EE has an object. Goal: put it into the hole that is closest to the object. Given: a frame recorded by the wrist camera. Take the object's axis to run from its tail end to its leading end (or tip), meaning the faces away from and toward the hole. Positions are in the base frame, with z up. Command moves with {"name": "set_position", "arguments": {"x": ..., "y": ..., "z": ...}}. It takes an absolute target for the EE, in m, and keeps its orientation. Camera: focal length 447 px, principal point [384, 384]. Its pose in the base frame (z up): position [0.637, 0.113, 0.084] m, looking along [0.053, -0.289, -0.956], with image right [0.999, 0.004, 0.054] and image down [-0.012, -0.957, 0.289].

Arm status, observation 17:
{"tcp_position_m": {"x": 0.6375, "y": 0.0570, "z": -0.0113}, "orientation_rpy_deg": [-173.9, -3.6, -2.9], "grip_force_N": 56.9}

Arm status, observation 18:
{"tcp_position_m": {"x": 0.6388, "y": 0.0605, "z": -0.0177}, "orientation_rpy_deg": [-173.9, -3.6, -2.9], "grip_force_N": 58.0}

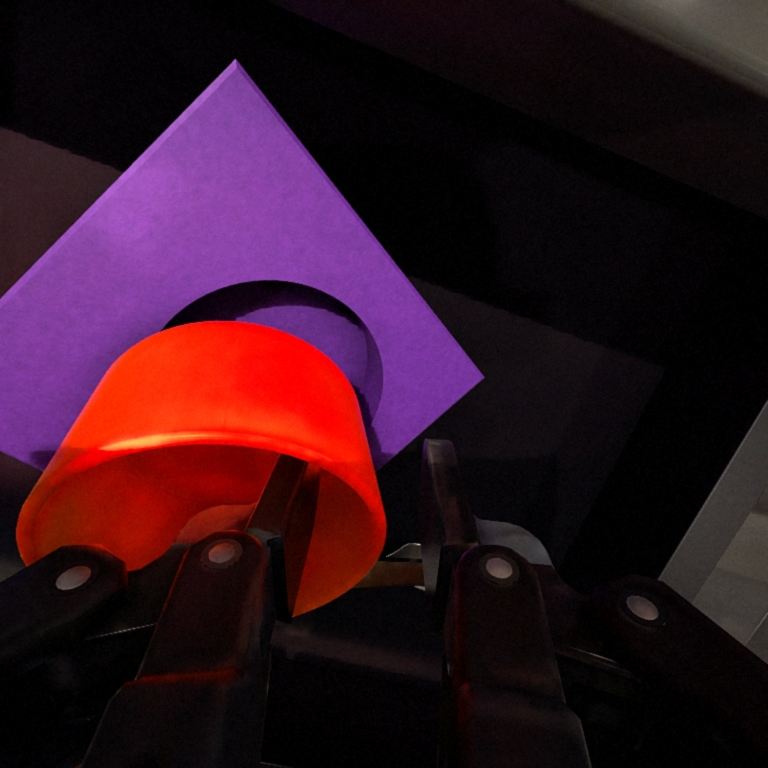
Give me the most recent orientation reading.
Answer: [-173.9, -3.6, -2.9]
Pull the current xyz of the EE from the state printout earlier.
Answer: {"x": 0.6388, "y": 0.0605, "z": -0.0177}
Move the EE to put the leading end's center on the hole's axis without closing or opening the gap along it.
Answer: {"name": "set_position", "arguments": {"x": 0.6473, "y": 0.0614, "z": -0.0200}}
